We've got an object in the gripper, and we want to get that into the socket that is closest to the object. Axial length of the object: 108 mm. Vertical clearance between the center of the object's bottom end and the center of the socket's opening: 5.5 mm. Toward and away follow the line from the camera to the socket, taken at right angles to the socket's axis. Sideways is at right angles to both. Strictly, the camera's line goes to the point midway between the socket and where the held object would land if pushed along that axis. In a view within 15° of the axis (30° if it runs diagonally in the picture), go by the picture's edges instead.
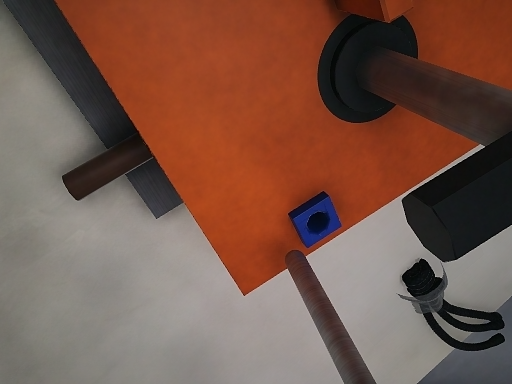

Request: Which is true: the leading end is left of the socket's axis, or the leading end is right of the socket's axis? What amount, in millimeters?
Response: 15.7 mm left

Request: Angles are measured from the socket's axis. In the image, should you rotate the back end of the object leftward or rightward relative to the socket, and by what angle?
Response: Rightward, 7.0°

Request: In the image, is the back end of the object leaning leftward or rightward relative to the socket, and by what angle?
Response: Leftward, 7.0°
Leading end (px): (292, 254)
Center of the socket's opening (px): (318, 223)
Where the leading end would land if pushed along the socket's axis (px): (286, 246)
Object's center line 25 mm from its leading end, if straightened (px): (323, 292)
